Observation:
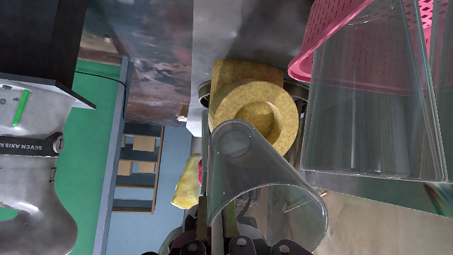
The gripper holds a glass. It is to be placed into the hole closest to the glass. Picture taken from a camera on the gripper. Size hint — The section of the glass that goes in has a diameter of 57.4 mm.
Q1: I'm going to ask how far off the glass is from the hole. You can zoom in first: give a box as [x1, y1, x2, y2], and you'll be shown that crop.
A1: [150, 55, 350, 255]
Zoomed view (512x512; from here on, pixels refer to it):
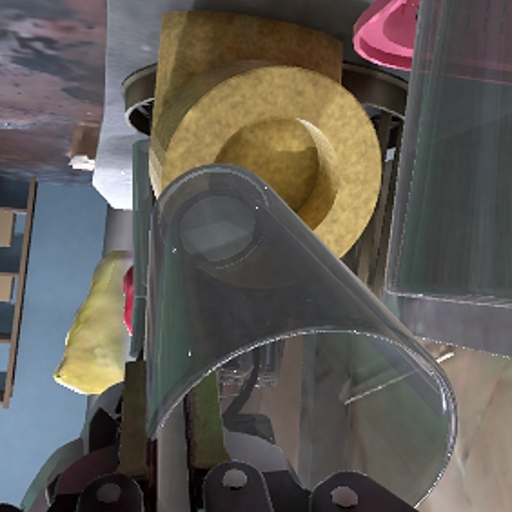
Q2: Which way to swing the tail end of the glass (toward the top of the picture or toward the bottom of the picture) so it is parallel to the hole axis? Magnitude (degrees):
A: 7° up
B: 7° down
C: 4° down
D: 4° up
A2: A
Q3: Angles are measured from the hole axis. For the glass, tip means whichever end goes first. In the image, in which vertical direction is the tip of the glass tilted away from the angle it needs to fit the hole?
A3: Up
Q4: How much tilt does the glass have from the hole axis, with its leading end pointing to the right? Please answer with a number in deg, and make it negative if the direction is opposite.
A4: 3
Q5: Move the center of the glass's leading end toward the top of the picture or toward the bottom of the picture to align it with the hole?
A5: up
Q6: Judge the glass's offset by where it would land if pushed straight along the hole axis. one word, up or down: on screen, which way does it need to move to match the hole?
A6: up
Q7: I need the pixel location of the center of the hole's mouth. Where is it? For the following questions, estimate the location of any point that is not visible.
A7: (275, 183)
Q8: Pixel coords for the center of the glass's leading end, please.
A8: (214, 222)
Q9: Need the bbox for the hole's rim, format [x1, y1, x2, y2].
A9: [208, 115, 339, 247]
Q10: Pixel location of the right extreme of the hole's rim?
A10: (339, 180)
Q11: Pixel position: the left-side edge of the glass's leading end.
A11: (150, 224)
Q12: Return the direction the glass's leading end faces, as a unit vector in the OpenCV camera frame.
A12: [-0.14, -0.39, 0.91]
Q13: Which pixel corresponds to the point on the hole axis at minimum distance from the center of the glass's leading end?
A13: (279, 187)
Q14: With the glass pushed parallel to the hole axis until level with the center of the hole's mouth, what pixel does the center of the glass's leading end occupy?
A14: (211, 217)
